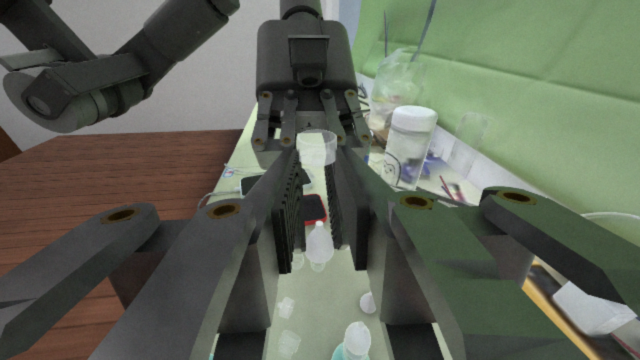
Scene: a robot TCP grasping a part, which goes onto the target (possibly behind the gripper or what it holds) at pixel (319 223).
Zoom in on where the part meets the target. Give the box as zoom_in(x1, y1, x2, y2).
zoom_in(230, 100, 390, 260)
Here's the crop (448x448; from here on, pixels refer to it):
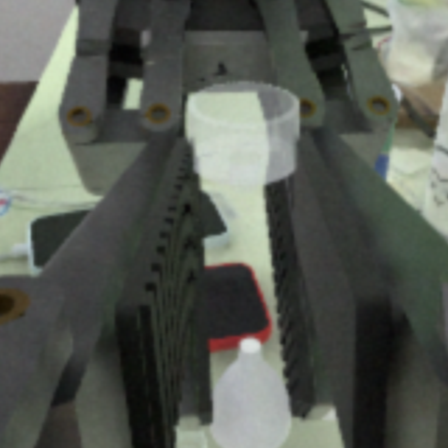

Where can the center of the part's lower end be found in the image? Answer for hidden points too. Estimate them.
[244, 186]

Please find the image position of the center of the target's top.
[250, 345]

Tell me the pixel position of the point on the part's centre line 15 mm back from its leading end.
[243, 112]

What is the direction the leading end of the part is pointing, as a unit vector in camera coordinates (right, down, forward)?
[0.00, 0.82, 0.57]

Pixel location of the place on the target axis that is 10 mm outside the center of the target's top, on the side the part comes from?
[250, 311]

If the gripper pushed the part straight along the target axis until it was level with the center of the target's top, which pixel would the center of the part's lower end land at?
[244, 333]

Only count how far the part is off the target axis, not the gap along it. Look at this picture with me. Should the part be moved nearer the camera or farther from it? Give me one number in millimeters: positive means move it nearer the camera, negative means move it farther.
+3.7 mm

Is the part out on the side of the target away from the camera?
Yes

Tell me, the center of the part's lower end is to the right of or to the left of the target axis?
left
